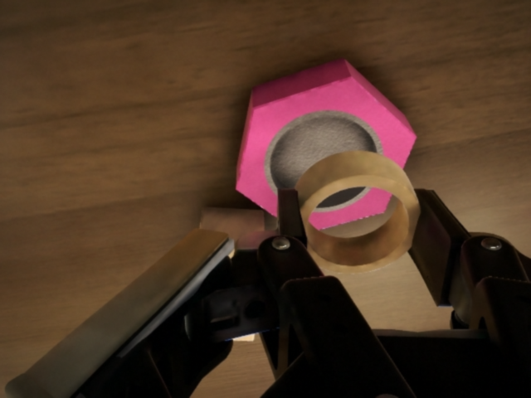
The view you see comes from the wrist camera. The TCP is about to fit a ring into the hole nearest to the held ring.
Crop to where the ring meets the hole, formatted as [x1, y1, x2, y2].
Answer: [210, 0, 460, 250]
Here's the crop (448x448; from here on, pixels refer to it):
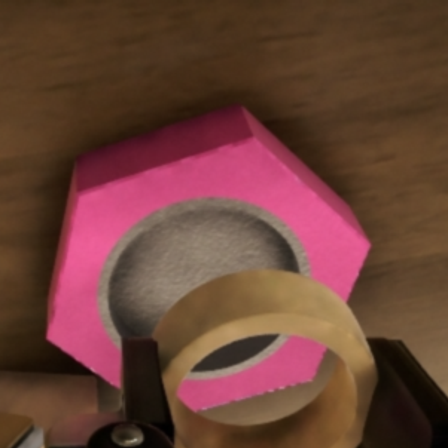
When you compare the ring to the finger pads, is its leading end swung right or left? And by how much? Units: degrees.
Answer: 0 degrees
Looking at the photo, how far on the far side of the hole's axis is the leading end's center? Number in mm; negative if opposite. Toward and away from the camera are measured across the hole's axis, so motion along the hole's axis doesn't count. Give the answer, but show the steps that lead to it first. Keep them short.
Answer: Leading end at (252, 359), hole at (204, 294)
Gap along the axis ≈ 32.5 mm
Pushed straight in, it lands at (228, 273)
Its miss has a component of 14.3 px closer to the camera
Scale that way ≈ 3.8 px/mm
Offset = 14.3 / 3.8 = 3.8 mm
=> -3.8
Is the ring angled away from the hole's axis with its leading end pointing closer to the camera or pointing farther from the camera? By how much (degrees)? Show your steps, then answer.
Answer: If it were straight, the ring would be seen about 37° from end-on
It's seen about 38° from end-on
Its rear end leans 38 - 37 = 1° farther from the camera, so its leading end points closer to the camera
=> closer, 1 degree
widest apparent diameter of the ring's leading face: 217 px
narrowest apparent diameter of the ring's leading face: 169 px
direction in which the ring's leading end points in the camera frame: [-0.01, -0.59, 0.81]
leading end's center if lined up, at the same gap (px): (224, 382)
